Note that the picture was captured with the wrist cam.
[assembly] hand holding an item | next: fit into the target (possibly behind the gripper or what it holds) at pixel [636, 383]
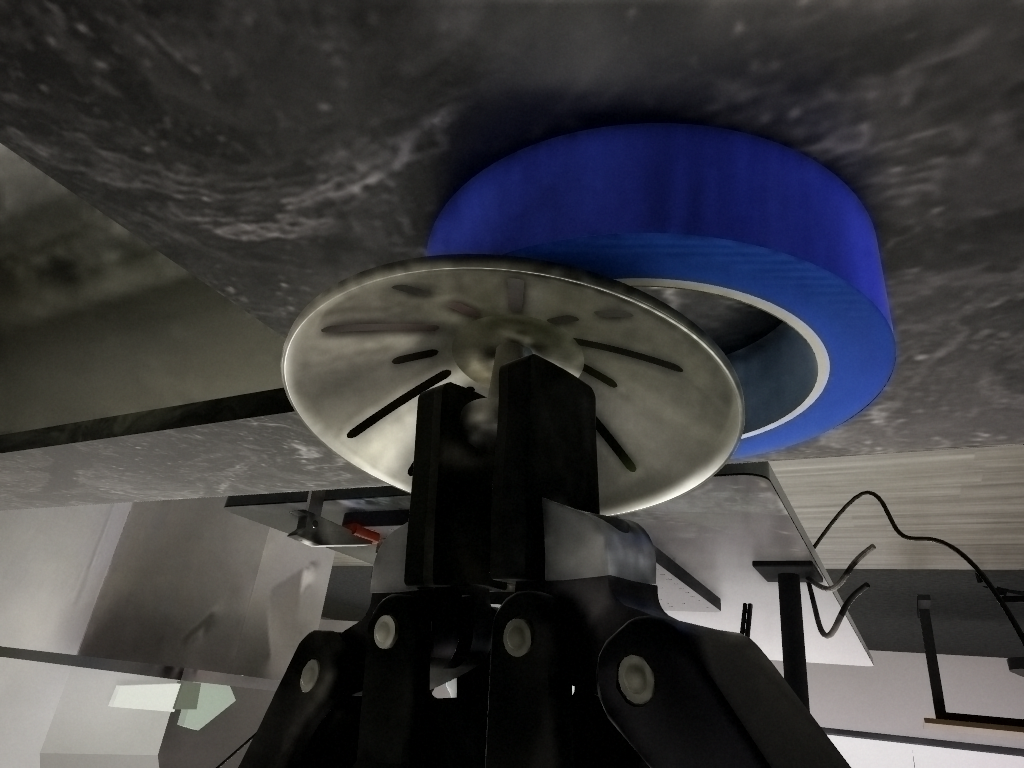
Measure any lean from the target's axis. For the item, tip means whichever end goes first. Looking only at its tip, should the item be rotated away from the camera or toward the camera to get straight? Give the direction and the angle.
Toward the camera, 8°
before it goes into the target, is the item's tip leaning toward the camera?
no
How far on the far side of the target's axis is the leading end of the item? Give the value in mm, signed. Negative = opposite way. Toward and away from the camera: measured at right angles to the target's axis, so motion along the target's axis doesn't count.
-20.4
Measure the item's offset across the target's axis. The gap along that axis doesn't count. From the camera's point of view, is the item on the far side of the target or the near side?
The near side
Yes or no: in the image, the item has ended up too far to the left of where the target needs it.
Yes
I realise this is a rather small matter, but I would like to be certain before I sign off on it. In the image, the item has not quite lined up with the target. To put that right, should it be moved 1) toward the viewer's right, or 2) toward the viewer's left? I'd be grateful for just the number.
1
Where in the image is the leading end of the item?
(519, 351)
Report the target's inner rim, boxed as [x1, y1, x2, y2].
[473, 285, 818, 446]
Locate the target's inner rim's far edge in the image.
(621, 445)
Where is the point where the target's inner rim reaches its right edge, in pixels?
(809, 395)
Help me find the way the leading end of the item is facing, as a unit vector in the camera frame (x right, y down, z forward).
[0.13, -0.82, 0.56]
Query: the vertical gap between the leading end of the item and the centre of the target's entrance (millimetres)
5.4 mm
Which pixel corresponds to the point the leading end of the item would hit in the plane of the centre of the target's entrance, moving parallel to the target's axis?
(521, 329)
